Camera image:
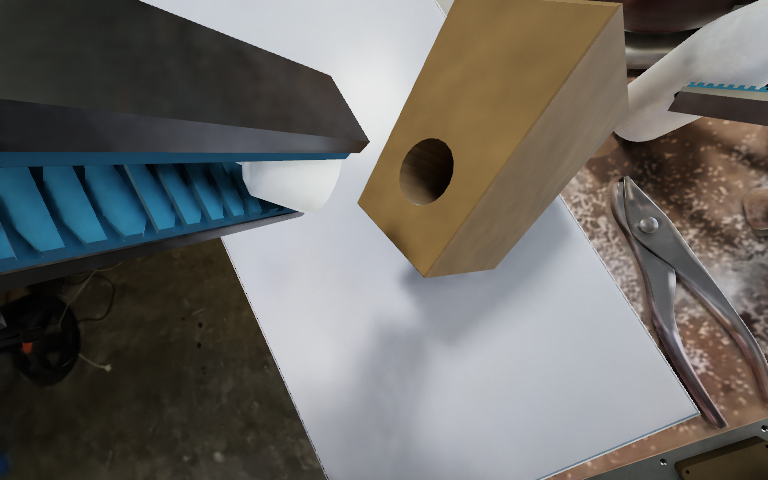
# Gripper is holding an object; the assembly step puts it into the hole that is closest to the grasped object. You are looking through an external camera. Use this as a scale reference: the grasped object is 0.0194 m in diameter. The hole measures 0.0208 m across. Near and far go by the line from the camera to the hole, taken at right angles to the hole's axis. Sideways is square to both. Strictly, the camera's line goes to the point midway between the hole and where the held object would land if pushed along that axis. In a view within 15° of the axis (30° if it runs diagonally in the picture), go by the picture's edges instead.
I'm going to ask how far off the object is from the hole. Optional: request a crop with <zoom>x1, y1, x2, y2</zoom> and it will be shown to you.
<zoom>290, 80, 530, 320</zoom>
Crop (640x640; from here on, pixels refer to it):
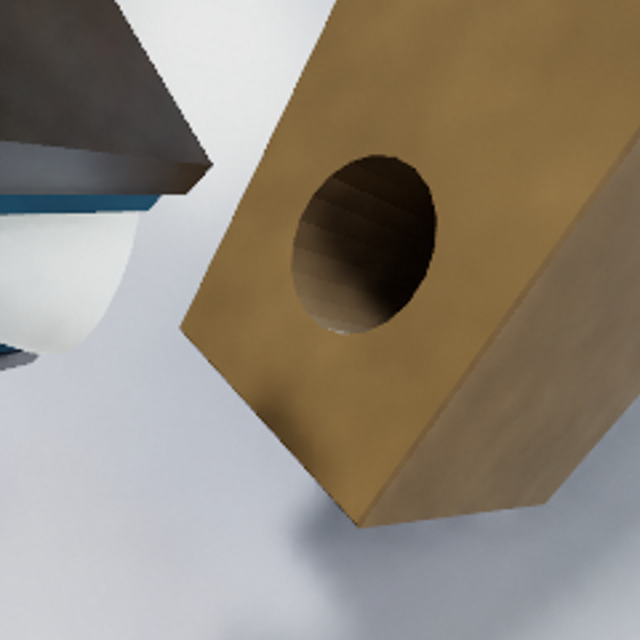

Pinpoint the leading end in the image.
(81, 254)

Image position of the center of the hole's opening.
(357, 245)

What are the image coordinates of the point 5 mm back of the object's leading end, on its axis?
(29, 232)

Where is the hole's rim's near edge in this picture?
(430, 263)

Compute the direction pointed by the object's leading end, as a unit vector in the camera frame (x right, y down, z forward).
[0.74, 0.22, 0.63]

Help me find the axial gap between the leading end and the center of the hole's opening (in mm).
33.1 mm

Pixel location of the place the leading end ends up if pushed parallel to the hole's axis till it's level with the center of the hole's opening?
(316, 310)

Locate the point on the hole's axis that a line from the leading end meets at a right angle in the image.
(122, 160)

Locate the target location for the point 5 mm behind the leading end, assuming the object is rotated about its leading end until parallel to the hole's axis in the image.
(29, 242)

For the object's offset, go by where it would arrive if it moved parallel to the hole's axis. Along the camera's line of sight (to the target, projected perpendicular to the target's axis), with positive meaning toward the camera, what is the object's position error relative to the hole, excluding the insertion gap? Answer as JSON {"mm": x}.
{"mm": -3.2}

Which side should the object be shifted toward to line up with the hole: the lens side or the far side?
the lens side

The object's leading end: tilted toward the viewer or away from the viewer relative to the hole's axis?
toward

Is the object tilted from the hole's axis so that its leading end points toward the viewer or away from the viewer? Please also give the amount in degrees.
toward, 8°

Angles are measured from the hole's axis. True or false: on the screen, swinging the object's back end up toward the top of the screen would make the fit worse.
True

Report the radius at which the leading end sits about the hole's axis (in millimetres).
9.3 mm
